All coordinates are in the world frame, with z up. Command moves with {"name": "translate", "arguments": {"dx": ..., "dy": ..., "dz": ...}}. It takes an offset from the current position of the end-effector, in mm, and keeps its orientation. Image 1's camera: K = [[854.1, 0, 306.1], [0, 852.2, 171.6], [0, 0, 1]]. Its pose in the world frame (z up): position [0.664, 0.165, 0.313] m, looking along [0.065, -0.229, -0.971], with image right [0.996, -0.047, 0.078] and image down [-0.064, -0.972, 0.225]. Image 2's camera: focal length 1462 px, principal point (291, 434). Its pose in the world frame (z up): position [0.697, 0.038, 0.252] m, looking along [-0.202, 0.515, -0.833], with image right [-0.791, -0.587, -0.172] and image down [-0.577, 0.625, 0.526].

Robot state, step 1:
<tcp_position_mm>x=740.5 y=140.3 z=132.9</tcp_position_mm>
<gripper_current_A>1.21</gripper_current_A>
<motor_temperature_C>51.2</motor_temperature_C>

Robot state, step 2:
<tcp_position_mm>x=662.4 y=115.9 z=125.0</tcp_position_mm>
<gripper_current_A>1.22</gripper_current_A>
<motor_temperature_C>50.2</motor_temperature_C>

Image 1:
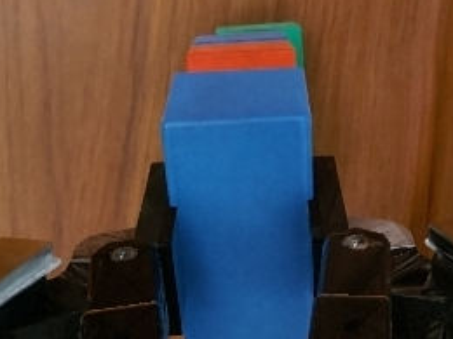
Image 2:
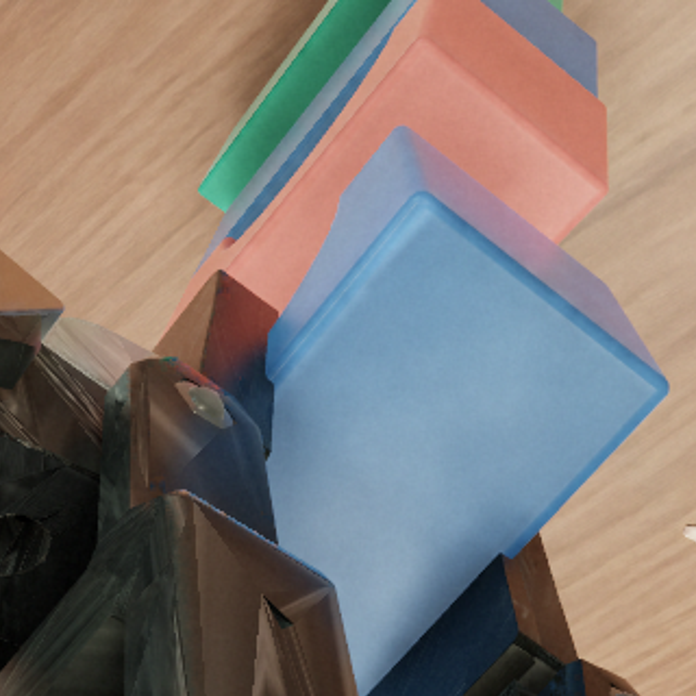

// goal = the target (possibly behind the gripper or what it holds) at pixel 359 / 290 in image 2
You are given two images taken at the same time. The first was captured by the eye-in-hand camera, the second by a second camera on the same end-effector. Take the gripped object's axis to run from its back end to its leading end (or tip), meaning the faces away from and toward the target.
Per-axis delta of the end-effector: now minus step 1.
x=-78.1 y=-24.4 z=-7.9
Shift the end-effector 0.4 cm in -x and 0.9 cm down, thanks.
{"name": "translate", "arguments": {"dx": -4.0, "dy": 0.0, "dz": -9.0}}
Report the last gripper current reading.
1.22 A
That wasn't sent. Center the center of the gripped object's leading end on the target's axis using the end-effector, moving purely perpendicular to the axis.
{"name": "translate", "arguments": {"dx": 0.7, "dy": -0.2, "dz": 0.0}}
